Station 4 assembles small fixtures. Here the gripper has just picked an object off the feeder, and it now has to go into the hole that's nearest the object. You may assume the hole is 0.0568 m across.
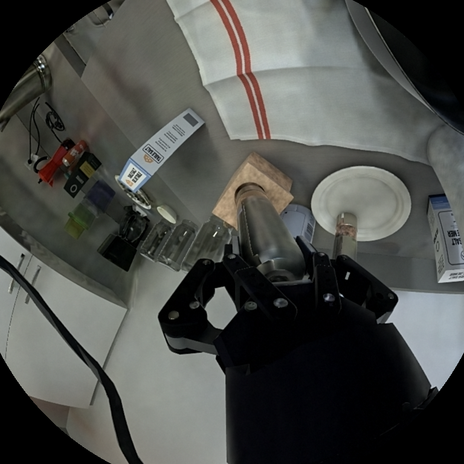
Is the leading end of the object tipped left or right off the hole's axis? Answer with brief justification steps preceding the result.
Leading end at (251, 200)
50 mm back along its center line: (254, 209)
If it were straight, that would be at (252, 210)
The difference has a component of 2.5 px right
At about 0.66 px/mm, that's 2.5 / 0.66 = 3.8 mm
Its tail end leans asin(3.8 / 50) = 4° that way, so its leading end points left
Answer: Left
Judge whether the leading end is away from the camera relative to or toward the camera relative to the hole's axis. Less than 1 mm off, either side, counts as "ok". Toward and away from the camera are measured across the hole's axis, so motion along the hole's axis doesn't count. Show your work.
Leading end at (251, 200), hole at (250, 197)
Gap along the axis ≈ 2.1 mm
Pushed straight in, it lands at (251, 199)
Its miss has a component of 1.8 px away from the camera
Scale that way ≈ 0.53 px/mm
Offset = 1.8 / 0.53 = 3.4 mm
Answer: Away
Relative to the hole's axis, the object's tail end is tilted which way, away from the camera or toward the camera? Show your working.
If it were straight, the object would be seen about 18° from end-on
It's seen about 17° from end-on
Its tail end leans 18 - 17 = 1° toward the camera, so its leading end points away from the camera
Answer: Toward
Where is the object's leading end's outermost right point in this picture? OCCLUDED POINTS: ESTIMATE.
(266, 198)
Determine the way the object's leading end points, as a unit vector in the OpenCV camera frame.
[0.00, -0.45, 0.89]
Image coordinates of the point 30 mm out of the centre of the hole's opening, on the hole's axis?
(250, 203)
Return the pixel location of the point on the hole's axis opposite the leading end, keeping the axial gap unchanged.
(250, 198)
